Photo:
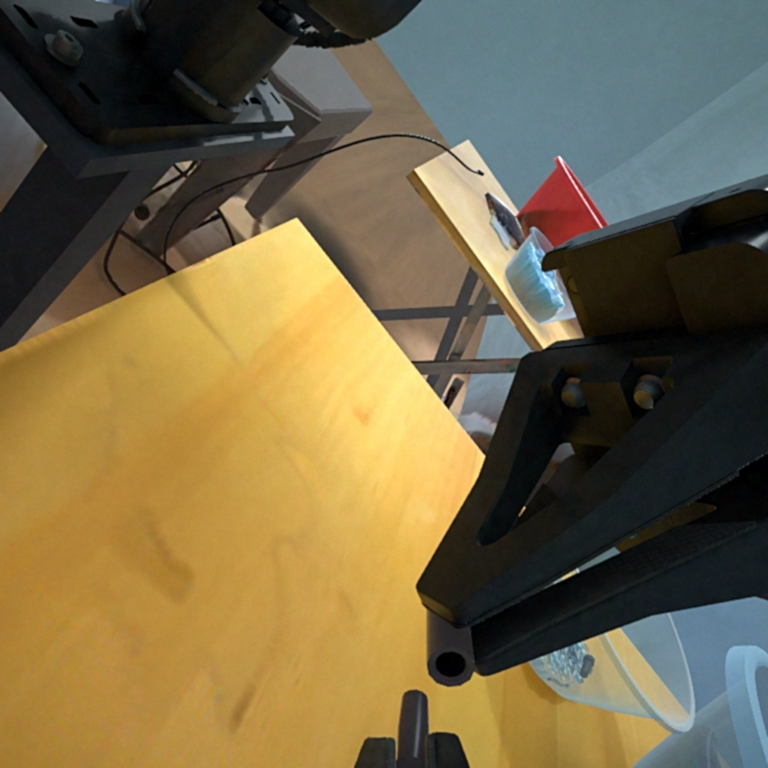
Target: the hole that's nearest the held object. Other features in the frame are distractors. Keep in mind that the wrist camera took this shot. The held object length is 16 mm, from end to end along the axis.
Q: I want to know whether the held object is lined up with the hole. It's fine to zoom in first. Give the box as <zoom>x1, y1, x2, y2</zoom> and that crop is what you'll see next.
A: <zoom>290, 578, 480, 768</zoom>
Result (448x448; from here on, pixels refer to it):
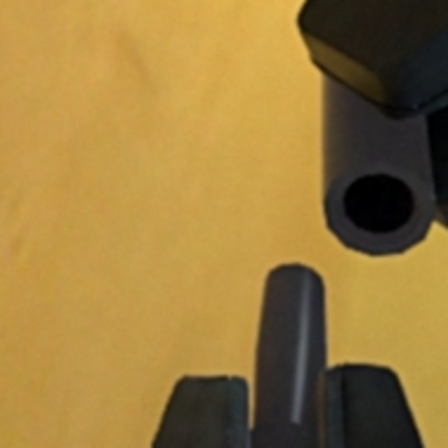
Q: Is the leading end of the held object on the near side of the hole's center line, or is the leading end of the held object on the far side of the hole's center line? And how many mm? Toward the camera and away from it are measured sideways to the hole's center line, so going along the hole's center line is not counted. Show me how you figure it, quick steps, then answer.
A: Leading end at x=294, y=284, hole at x=379, y=209
Gap along the axis ≈ 3.2 mm
Pushed straight in, it lands at x=296, y=252
Its miss has a component of 47.3 px to the far side
Scale that way ≈ 11.24 px/mm
Offset = 47.3 / 11.24 = 4.2 mm
Answer: 4.2 mm to the far side
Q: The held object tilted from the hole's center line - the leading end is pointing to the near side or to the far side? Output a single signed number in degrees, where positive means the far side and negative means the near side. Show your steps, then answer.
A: Leading end at x=294, y=284
10 mm back along its center line: x=288, y=417
If it were straight, that would be at x=289, y=400
The difference has a component of 18.4 px to the far side
At about 12.24 px/mm, that's 18.4 / 12.24 = 1.5 mm
Its rear end leans asin(1.5 / 10) = 9° that way, so its leading end points to the near side
Answer: -9
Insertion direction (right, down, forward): [0.09, -0.24, 0.97]
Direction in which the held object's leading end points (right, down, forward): [0.09, -0.38, 0.92]
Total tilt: 9°
